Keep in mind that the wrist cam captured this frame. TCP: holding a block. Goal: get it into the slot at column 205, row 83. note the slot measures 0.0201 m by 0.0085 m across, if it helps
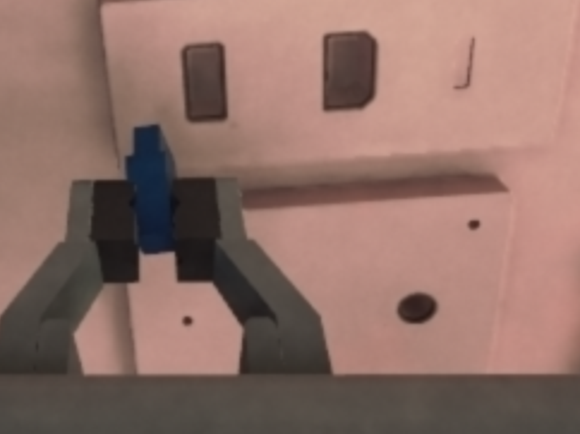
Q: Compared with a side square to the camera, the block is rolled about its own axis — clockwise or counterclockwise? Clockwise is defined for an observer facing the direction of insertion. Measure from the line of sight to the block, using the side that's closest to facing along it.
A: counterclockwise
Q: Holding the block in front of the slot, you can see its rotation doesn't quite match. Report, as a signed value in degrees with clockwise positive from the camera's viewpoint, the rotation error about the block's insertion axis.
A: -10.0 degrees
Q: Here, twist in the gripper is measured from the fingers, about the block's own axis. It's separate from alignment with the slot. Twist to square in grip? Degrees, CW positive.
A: +12.3°
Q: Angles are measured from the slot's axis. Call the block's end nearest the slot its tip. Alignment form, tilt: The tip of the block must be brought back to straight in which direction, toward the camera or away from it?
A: The tip must be brought back 26.4° away from the camera.
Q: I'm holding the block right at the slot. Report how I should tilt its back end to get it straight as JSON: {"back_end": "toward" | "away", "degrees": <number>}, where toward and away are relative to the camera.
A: {"back_end": "toward", "degrees": 26.4}
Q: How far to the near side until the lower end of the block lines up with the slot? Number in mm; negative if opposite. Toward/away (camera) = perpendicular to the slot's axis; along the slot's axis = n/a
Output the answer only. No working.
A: 8
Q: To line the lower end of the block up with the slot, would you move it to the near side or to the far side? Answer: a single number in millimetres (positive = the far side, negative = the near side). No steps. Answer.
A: -8
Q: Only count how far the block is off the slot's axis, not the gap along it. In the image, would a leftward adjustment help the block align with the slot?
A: No
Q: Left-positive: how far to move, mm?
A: -15 mm
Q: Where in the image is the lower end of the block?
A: (155, 145)
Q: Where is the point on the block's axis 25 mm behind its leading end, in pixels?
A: (157, 240)
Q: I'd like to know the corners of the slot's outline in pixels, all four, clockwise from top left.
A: (186, 49), (219, 46), (223, 116), (191, 119)
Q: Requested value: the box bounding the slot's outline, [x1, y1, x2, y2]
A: [186, 46, 223, 119]
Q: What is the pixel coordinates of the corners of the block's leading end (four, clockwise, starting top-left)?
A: (133, 127), (159, 123), (175, 162), (151, 166)
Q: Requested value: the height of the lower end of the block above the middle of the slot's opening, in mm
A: 15 mm
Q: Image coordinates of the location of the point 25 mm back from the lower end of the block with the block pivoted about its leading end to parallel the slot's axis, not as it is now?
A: (158, 205)
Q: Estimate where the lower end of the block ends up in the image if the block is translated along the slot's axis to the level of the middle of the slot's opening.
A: (153, 117)
